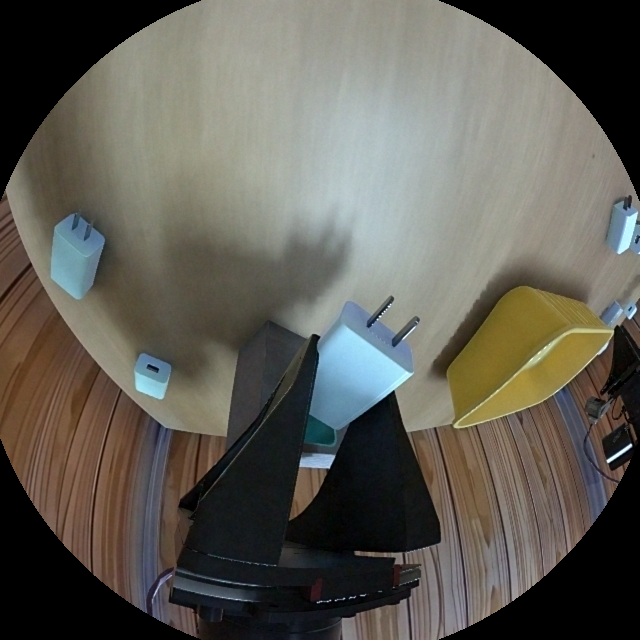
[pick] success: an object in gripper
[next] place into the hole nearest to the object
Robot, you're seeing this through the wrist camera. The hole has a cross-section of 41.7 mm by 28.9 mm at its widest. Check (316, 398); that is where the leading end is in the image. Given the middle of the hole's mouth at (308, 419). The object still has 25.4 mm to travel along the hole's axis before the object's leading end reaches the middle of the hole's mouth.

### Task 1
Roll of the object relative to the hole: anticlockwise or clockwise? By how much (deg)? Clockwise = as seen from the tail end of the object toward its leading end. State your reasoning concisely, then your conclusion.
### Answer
Across its leading end, its midline runs from (286, 378) to (344, 416)
Matched to the hole, that would run from (283, 390) to (344, 403)
So it's rolled about 27° clockwise
Answer: Clockwise, 27°

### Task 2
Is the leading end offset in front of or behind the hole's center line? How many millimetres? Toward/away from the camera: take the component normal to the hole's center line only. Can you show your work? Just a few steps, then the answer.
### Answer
Leading end at (316, 398), hole at (308, 419)
Gap along the axis ≈ 25.4 mm
Pushed straight in, it lands at (287, 413)
Its miss has a component of 16.4 px toward the viewer
Scale that way ≈ 1.27 px/mm
Offset = 16.4 / 1.27 = 12.9 mm
Answer: In front, 12.9 mm

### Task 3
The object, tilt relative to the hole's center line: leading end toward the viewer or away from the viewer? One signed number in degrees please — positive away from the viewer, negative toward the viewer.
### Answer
4

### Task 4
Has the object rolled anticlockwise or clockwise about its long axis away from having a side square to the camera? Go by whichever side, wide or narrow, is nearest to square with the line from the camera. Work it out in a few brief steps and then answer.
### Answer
Across its leading end, its midline runs from (286, 378) to (344, 416)
Square to the camera, that would run from (291, 372) to (341, 423)
So it's rolled about 19° anticlockwise
Answer: Anticlockwise

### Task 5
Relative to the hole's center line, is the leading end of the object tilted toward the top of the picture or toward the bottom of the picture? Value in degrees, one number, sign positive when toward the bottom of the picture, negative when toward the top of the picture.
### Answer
10

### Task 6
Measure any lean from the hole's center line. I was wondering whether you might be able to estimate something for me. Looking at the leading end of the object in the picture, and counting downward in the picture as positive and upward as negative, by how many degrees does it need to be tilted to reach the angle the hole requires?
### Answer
-10°

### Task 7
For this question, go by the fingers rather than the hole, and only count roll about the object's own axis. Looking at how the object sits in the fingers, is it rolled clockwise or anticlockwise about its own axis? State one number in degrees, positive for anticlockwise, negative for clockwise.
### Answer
-16

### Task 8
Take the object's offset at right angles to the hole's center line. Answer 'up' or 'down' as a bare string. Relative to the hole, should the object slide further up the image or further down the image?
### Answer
down

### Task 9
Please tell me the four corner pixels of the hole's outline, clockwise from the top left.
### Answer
(279, 389), (331, 405), (335, 445), (279, 436)

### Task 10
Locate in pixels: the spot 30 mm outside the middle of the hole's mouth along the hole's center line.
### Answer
(344, 402)

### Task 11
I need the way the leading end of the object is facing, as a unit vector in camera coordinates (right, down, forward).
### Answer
[-0.53, 0.69, 0.50]

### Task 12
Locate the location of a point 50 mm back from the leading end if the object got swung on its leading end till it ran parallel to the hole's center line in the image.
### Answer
(400, 348)

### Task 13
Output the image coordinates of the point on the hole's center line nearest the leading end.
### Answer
(338, 405)
